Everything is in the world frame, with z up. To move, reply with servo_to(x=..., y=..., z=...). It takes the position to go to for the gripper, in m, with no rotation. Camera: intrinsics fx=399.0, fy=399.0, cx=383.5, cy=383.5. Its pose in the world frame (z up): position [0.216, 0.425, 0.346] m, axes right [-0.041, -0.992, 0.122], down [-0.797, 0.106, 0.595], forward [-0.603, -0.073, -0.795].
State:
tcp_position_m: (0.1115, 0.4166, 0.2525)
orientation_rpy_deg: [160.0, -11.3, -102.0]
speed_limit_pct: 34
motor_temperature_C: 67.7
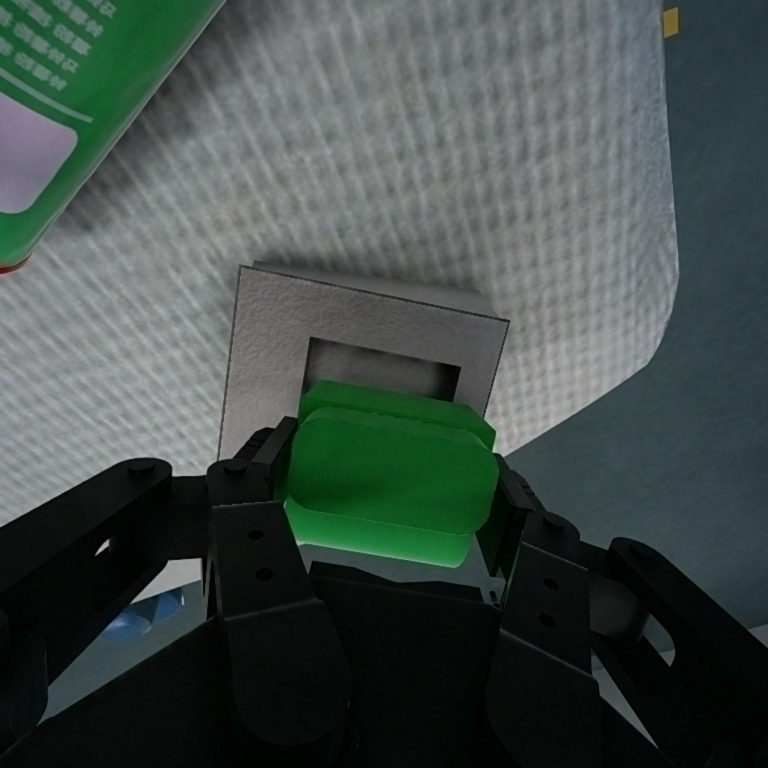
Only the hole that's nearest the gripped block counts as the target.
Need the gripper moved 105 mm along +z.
servo_to(x=0.1115, y=0.4166, z=0.3575)
